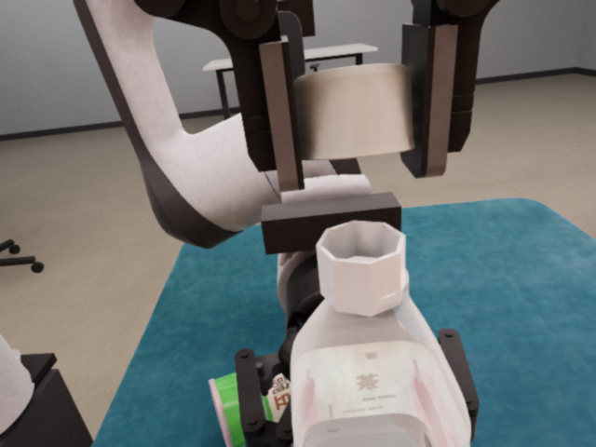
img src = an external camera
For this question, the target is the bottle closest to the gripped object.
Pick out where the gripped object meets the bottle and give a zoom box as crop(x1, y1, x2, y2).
crop(210, 70, 530, 390)
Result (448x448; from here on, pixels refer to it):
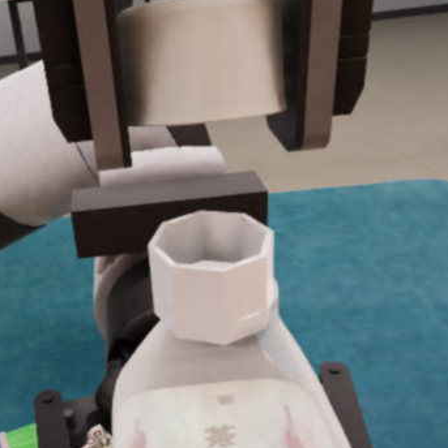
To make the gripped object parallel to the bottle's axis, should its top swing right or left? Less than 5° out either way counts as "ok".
ok
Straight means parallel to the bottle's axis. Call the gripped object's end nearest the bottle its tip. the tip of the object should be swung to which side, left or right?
left
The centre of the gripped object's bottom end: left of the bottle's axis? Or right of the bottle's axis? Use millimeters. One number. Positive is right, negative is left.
-0.6
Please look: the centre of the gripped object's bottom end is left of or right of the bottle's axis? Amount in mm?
left, 0.6 mm
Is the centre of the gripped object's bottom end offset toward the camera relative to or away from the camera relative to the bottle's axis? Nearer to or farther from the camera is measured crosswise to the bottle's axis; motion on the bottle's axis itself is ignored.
away
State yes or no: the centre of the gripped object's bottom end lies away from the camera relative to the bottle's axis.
yes
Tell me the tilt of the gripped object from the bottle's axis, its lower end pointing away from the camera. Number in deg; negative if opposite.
-13.3
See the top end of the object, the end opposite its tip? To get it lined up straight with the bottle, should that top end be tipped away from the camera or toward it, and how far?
Toward the camera, 13.3 degrees.
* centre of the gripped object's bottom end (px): [202, 116]
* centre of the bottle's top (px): [210, 237]
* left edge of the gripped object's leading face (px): [122, 123]
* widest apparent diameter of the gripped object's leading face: 166 px
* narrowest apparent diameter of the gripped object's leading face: 13 px
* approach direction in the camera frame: [0.10, 0.89, 0.45]
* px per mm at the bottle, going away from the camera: 2.3
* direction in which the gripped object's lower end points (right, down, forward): [0.10, 0.97, 0.23]
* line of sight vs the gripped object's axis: 85.7°
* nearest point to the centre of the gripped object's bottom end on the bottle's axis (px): [206, 124]
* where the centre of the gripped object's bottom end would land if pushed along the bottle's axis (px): [207, 226]
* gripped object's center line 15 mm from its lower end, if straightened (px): [199, 39]
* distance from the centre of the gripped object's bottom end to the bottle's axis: 5.0 mm
